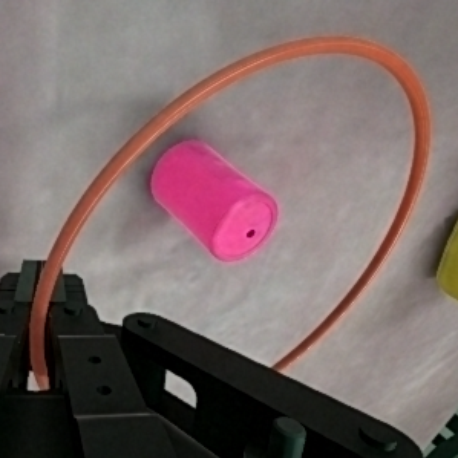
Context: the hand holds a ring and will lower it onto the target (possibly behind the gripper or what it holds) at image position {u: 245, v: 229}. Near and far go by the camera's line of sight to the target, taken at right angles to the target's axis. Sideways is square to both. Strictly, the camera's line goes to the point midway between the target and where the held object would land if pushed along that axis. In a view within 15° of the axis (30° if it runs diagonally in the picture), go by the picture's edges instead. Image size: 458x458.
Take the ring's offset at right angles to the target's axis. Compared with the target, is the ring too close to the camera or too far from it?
Too close
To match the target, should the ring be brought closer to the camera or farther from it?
Farther
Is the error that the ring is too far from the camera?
No
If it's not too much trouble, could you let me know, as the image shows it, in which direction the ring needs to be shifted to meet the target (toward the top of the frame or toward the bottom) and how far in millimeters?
Toward the top of the frame, 13 mm
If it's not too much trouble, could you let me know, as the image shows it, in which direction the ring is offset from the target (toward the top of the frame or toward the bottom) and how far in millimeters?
Toward the bottom of the frame, 13 mm
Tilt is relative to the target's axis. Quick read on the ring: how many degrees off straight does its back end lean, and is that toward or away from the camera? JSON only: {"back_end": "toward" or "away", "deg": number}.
{"back_end": "away", "deg": 3}
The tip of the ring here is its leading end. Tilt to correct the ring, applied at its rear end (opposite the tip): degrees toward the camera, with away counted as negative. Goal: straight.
3°
